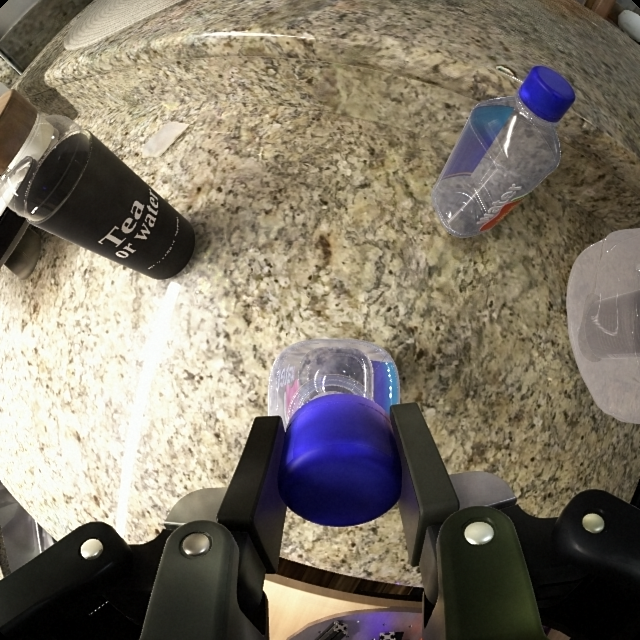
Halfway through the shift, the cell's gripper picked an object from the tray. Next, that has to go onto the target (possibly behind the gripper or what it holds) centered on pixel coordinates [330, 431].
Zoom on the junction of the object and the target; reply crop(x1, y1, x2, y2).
crop(250, 360, 420, 530)
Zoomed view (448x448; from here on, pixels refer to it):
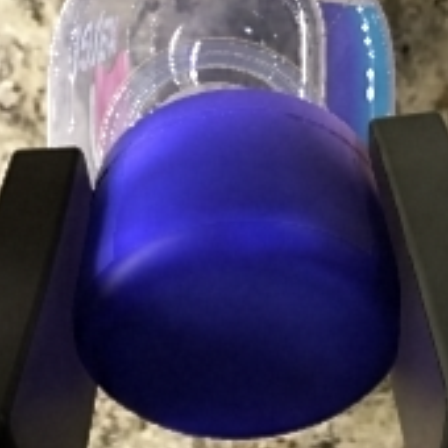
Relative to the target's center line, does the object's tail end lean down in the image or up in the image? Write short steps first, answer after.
Leading end at (237, 208)
20 mm back along its center line: (241, 345)
If it were straight, that would be at (236, 271)
The difference has a component of 81.4 px down in the image
At about 10.41 px/mm, that's 81.4 / 10.41 = 7.8 mm
Its tail end leans asin(7.8 / 20) = 23° that way, so its leading end points up in the image
Final answer: Down
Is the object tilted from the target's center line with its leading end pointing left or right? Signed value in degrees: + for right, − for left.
-2
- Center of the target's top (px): (213, 187)
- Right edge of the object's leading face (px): (379, 203)
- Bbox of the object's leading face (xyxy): [93, 87, 380, 307]
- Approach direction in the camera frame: [0.07, 0.12, 0.99]
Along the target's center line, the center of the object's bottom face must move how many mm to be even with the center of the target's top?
Unclear from nearly end-on: about 5 to 16 mm. A look from the side would help.
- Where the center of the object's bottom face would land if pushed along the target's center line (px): (237, 189)
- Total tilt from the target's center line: 23°
